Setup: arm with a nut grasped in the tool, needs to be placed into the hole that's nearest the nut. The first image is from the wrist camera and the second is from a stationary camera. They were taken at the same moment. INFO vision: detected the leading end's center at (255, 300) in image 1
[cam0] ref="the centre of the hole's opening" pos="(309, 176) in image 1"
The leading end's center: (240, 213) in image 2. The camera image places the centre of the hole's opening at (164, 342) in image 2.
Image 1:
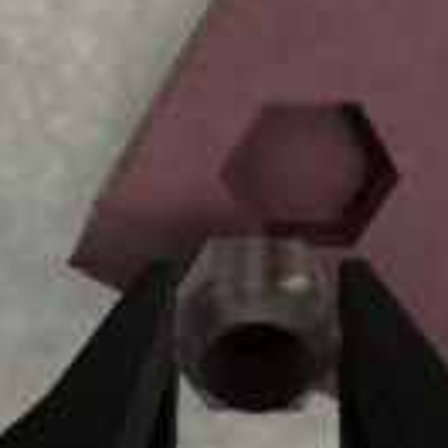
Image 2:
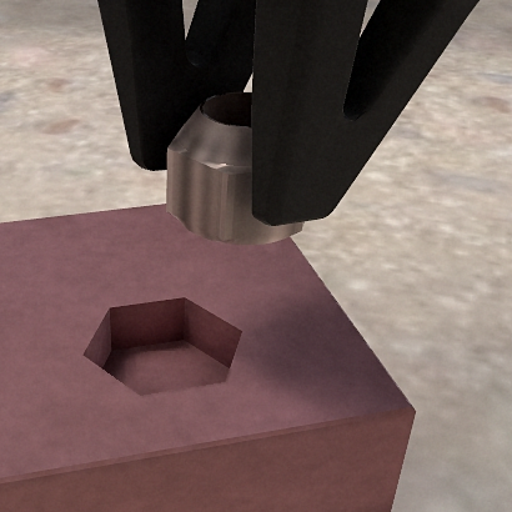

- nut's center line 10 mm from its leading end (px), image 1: (256, 342)
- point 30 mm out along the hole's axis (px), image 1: (322, 270)
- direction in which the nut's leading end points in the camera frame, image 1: [-0.01, -0.25, 0.97]
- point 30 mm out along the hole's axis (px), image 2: (164, 172)
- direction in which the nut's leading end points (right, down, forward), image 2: [-0.01, 0.80, 0.61]
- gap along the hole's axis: 23.8 mm
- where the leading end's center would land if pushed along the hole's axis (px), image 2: (231, 344)
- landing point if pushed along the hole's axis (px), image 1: (256, 223)

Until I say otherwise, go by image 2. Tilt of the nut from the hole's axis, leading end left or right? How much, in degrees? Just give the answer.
1° left

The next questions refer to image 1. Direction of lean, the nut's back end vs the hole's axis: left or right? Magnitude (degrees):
0°

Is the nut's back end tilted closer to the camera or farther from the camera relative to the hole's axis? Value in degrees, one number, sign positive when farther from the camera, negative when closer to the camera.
1

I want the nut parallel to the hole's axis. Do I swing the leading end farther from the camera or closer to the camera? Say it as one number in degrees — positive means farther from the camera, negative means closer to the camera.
1
